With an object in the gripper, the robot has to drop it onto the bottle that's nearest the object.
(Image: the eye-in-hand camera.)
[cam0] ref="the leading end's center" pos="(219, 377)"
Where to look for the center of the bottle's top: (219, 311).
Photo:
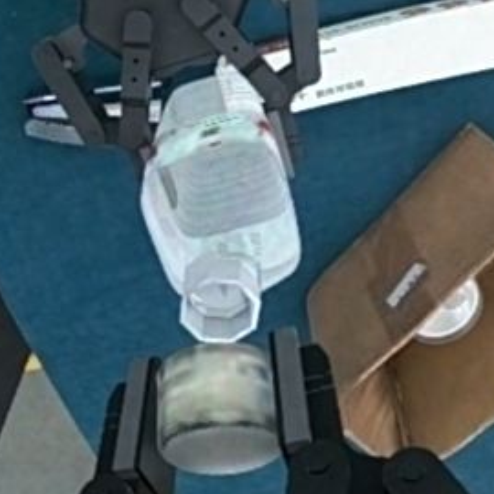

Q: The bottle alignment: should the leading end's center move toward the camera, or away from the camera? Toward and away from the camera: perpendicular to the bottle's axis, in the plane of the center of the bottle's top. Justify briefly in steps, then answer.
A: Leading end at (219, 377), bottle at (219, 311)
Gap along the axis ≈ 38.9 mm
Pushed straight on, it lands at (218, 295)
Its miss has a component of 16.4 px toward the camera
Scale that way ≈ 2.63 px/mm
Offset = 16.4 / 2.63 = 6.2 mm
So: Away
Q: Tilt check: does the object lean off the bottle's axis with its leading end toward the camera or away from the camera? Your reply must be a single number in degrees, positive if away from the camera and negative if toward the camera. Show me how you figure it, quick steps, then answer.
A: Leading end at (219, 377)
20 mm back along its center line: (222, 446)
If it were straight, that would be at (219, 433)
The difference has a component of 16.3 px away from the camera
At about 2.83 px/mm, that's 16.3 / 2.83 = 5.8 mm
Its back end leans asin(5.8 / 20) = 17° that way, so its leading end points toward the camera
So: -17
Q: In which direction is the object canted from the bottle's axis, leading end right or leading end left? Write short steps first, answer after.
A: Leading end at (219, 377)
20 mm back along its center line: (222, 446)
If it were straight, that would be at (219, 433)
The difference has a component of 3.9 px right
At about 4.21 px/mm, that's 3.9 / 4.21 = 0.9 mm
Its back end leans asin(0.9 / 20) = 3° that way, so its leading end points left
So: Left
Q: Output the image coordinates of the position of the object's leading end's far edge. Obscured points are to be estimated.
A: (218, 407)
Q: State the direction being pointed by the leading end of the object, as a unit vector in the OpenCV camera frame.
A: [-0.02, -0.76, 0.65]
